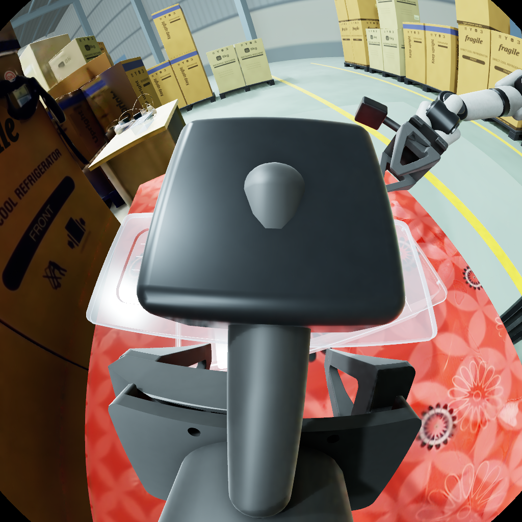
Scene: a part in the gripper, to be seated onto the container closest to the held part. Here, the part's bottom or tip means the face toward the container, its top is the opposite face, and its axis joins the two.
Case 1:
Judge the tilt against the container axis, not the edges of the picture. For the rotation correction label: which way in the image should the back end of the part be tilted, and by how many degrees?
Left, 11°
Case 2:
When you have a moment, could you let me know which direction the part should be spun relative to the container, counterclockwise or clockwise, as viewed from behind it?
Counterclockwise
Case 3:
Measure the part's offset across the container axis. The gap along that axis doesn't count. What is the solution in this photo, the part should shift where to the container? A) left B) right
B
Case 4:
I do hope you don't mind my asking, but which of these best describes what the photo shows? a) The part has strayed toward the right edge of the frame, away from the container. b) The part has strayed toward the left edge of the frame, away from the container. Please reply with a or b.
b
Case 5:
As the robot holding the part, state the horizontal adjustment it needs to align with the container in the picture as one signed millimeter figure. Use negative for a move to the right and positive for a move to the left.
-33 mm
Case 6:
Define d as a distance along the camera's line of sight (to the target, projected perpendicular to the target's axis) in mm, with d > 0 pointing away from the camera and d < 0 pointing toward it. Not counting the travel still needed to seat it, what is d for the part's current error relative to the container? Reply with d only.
-3
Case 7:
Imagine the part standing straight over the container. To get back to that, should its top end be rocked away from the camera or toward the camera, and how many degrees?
Away from the camera, 8 degrees.
